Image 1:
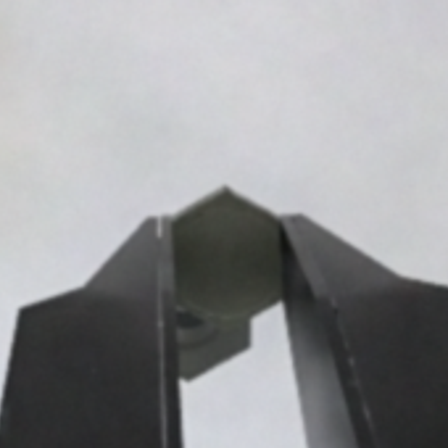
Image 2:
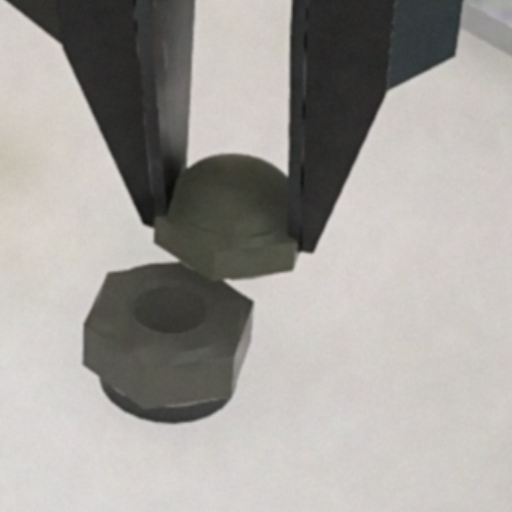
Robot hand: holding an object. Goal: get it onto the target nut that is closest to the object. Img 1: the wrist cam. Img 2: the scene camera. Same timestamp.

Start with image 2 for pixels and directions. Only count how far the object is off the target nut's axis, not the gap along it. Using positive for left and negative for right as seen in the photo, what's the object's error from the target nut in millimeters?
-5.1 mm
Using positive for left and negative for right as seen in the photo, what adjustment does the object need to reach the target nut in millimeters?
+5.1 mm
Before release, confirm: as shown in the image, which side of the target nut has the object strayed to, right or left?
Right
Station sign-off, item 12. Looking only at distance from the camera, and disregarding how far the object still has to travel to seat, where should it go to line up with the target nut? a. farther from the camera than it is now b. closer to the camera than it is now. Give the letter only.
b
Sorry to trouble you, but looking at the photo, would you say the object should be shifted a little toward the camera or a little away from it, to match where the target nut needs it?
toward
